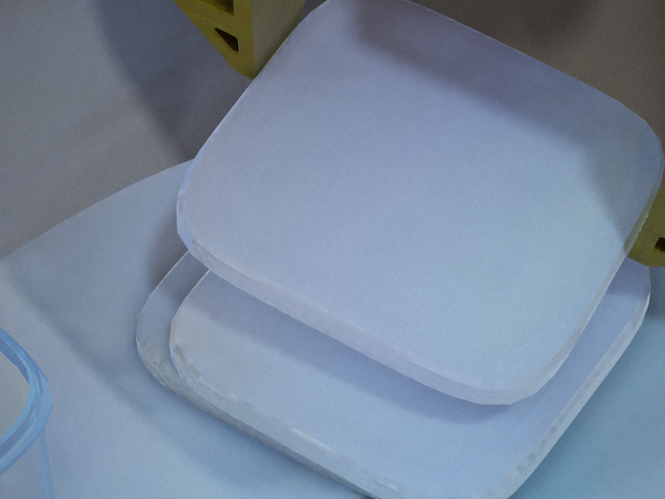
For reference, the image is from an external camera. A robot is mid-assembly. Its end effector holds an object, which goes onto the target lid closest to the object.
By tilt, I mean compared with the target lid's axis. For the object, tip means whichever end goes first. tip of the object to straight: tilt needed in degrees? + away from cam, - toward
-4.6°
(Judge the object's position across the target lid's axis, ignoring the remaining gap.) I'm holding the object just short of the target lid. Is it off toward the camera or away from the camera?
It's off away from the camera.
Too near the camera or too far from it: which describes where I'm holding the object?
Too far from it.
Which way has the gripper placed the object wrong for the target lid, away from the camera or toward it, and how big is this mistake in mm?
Away from the camera, 6.6 mm.
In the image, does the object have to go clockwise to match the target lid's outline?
Yes.
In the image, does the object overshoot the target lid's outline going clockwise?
No.
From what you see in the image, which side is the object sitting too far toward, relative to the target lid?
The right
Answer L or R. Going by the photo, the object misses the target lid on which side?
R
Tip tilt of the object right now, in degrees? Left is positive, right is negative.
+9.2°
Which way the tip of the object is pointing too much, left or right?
It points too much to the left.
